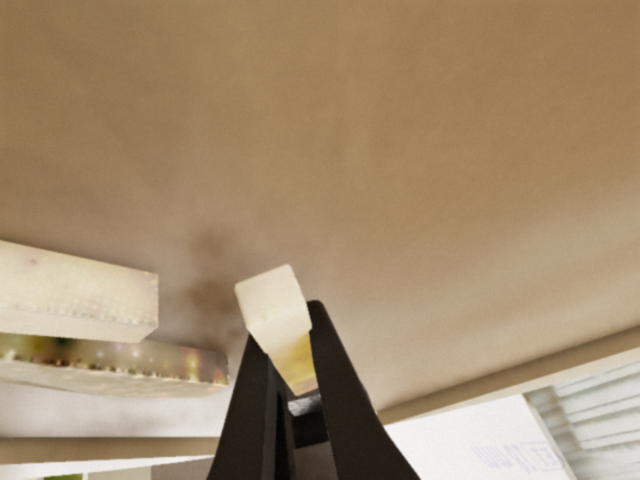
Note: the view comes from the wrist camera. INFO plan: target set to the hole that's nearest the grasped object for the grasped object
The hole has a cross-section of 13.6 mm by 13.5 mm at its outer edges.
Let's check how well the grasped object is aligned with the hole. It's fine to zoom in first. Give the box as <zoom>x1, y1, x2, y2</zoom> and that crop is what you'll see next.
<zoom>220, 270, 430, 480</zoom>
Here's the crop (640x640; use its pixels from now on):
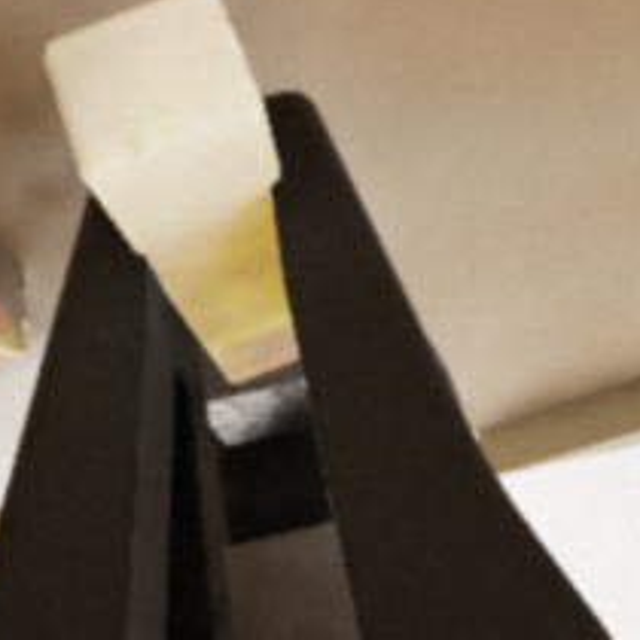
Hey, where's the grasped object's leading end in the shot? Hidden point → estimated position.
[262, 317]
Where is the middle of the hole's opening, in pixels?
[258, 462]
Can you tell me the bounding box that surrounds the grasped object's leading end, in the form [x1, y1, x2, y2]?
[198, 247, 329, 391]
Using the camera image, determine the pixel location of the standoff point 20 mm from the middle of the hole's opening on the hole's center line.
[230, 425]
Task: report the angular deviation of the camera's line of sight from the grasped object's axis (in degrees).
19
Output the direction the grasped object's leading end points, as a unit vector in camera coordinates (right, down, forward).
[0.11, 0.56, 0.82]
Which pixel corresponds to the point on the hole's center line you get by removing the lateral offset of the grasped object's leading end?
[228, 423]
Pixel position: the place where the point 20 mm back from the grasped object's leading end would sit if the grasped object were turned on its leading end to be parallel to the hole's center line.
[231, 249]
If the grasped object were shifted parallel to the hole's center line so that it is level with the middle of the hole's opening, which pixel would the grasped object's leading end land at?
[287, 370]
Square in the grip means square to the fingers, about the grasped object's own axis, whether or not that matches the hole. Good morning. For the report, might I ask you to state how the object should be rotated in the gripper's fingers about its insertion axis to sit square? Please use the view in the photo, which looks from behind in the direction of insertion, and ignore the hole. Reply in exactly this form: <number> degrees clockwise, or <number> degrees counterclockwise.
12 degrees clockwise
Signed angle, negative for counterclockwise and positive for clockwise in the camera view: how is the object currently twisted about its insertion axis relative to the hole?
-12°
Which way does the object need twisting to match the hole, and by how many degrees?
Clockwise, 12°
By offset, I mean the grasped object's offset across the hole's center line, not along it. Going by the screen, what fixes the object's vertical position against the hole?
Bring it lower
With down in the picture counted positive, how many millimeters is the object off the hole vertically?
-8.7 mm
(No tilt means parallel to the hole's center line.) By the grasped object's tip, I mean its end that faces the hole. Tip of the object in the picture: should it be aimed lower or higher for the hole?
higher
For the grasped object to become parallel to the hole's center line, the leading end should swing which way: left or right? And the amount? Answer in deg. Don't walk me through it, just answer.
1° left
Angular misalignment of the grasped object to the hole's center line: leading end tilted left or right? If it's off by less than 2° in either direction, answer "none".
none
